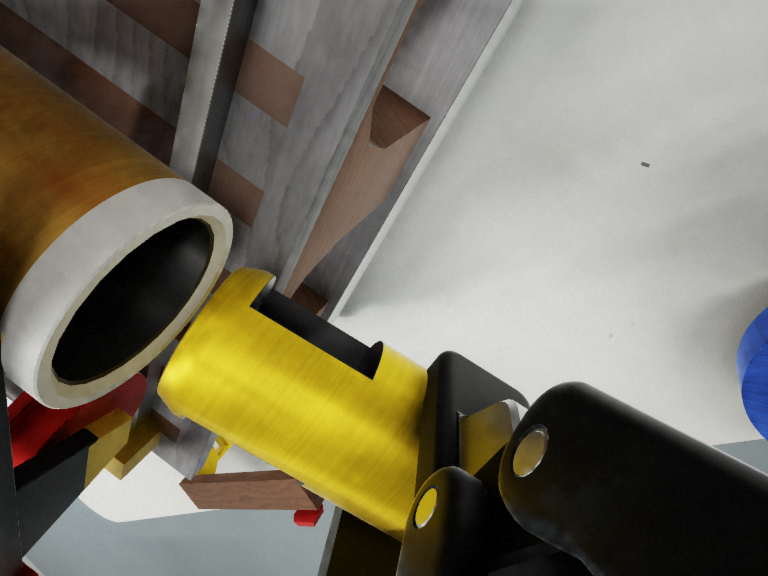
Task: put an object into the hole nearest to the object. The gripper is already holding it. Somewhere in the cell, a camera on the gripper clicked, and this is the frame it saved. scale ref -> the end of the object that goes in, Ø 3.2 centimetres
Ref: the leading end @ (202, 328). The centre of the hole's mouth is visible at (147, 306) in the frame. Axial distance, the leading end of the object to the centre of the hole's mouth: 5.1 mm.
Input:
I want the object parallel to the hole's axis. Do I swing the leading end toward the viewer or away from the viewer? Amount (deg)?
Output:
Away, 8 degrees

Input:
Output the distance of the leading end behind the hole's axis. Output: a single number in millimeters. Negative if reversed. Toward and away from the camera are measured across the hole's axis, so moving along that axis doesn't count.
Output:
15

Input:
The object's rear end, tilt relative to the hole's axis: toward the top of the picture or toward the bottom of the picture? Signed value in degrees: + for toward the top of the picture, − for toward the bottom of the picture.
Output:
6

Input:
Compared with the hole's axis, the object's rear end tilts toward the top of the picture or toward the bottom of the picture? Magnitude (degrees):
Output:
Up, 6 degrees
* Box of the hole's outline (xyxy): [54, 219, 218, 395]
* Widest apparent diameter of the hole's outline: 226 px
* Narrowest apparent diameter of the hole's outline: 85 px
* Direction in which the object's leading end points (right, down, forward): [-0.84, -0.53, -0.12]
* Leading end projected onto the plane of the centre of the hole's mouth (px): (181, 313)
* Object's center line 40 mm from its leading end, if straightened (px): (370, 449)
